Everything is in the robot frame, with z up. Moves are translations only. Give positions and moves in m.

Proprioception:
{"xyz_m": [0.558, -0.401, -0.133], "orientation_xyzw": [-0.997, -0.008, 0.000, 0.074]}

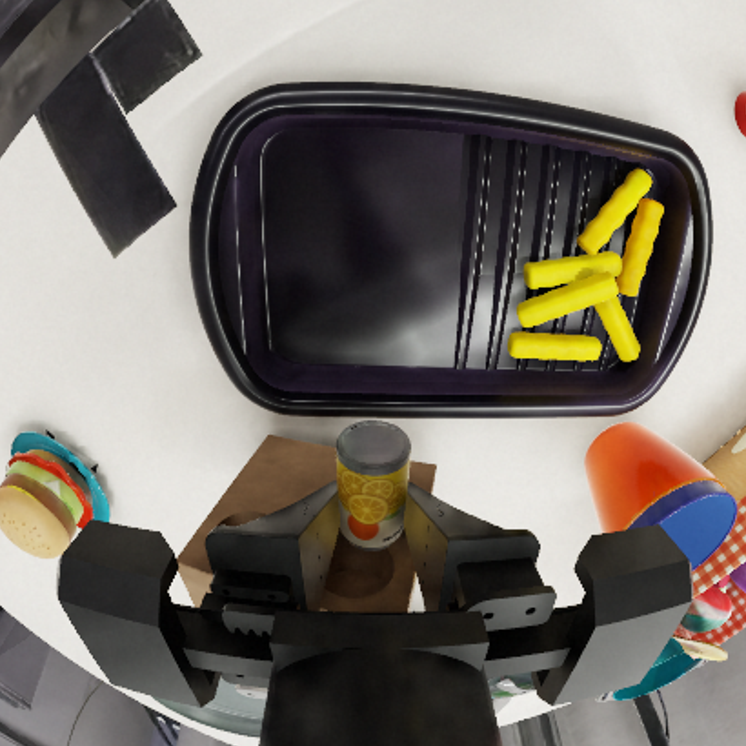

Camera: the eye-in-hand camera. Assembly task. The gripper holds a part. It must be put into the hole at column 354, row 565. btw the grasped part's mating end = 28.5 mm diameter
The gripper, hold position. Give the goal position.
[0.558, -0.401, -0.133]
